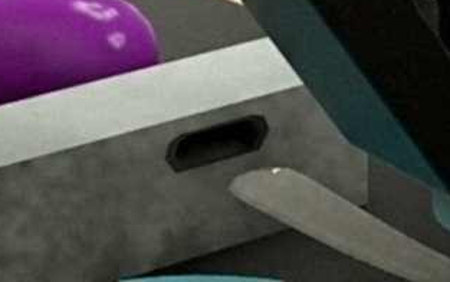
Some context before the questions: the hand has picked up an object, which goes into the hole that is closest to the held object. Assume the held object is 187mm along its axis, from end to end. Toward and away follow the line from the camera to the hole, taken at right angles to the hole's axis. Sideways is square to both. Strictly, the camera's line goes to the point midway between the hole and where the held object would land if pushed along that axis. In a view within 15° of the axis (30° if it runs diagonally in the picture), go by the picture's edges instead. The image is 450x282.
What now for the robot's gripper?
Move the object 2.6 mm toward the top of the picture and 1.9 mm to the near side. Then slide it straight in.
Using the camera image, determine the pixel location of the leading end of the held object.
(250, 174)
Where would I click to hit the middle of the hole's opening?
(217, 142)
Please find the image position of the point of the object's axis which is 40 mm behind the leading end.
(382, 250)
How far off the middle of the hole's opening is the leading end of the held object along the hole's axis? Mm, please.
10.6 mm
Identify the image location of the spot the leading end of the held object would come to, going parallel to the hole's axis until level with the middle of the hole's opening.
(218, 158)
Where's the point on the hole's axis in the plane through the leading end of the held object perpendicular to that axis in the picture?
(250, 159)
